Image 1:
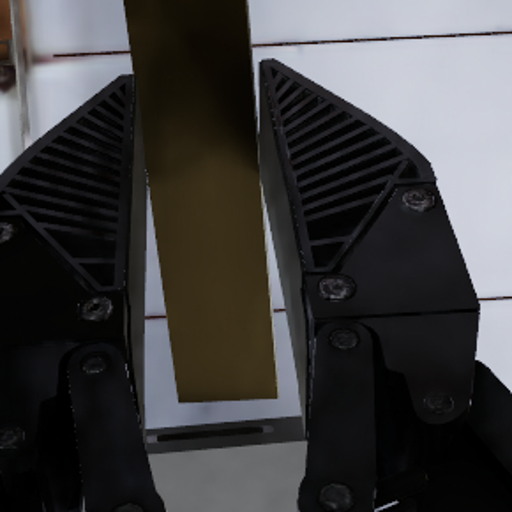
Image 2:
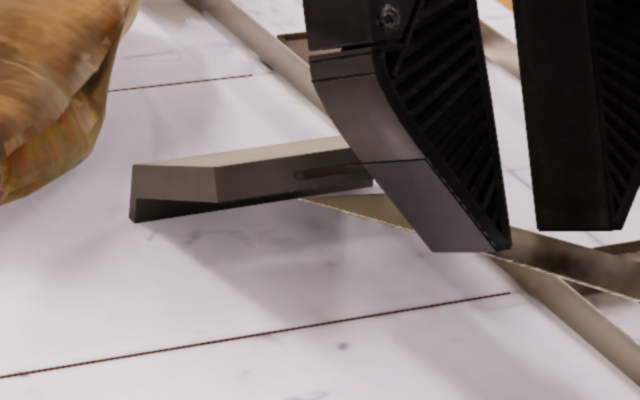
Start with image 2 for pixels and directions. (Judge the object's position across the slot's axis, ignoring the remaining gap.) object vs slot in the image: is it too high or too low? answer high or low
low
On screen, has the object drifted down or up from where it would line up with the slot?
Down
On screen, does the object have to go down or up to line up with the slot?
Up
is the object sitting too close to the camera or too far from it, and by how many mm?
too close to the camera, 4.0 mm
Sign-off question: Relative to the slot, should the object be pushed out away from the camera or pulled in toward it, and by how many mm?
Out away from the camera, 4.0 mm
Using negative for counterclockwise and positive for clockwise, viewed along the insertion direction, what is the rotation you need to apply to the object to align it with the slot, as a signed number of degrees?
-5°
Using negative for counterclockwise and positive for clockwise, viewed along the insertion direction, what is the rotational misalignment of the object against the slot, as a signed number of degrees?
+5°
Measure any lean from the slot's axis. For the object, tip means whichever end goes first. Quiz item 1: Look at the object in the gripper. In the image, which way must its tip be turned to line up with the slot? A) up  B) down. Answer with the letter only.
B
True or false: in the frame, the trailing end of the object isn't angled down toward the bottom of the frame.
False
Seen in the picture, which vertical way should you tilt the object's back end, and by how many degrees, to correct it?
Up, 7°
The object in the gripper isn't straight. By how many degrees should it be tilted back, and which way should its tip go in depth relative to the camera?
3°, tip away from the camera
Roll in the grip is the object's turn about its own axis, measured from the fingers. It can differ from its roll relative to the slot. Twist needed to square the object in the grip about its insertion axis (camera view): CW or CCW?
CCW
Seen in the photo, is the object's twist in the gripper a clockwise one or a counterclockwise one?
It's a clockwise twist.
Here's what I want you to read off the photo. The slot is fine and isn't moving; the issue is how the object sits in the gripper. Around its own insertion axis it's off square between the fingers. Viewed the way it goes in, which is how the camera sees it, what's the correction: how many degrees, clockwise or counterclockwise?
5 degrees counterclockwise
